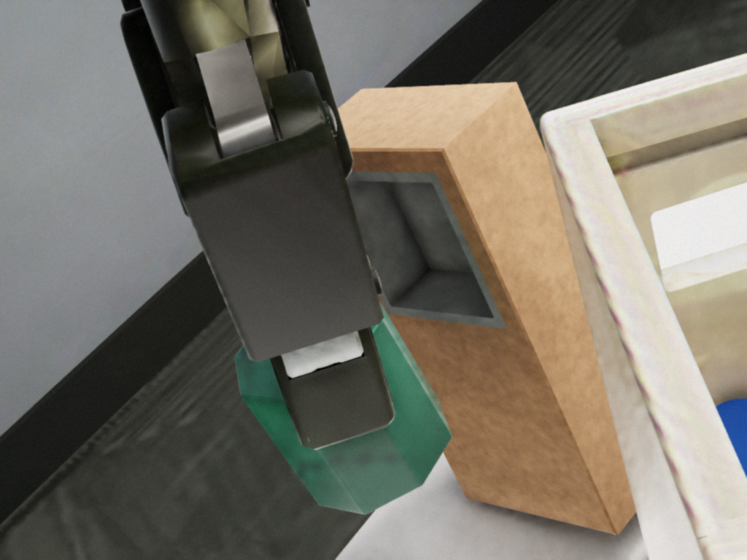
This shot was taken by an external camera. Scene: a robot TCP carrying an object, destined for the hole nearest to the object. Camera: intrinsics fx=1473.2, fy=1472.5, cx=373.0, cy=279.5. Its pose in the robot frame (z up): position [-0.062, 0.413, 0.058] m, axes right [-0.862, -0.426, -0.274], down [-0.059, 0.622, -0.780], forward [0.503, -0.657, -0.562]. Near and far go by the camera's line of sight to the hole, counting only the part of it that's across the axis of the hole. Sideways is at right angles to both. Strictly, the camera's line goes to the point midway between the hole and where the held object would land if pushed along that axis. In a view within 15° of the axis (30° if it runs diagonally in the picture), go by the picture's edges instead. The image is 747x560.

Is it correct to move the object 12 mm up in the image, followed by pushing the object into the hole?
Not yet. Swing the object's back end 9° up in the image, pivoting on its leading end. Roll it 3° counterclockwise, as seen from its back end. Then make that move, and slide it straight in.
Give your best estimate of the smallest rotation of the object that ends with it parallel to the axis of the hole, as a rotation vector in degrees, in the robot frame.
[6, -1, -6]
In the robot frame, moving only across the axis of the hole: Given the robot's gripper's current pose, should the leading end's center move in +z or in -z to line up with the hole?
+z
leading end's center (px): (381, 341)
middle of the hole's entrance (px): (410, 248)
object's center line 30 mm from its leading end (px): (317, 431)
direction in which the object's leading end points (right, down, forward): [0.51, -0.69, 0.52]
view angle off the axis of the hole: 57°
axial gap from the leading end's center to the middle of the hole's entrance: 25 mm
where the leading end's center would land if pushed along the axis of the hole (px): (442, 281)
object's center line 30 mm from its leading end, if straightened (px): (302, 418)
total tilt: 9°
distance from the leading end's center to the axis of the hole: 12 mm
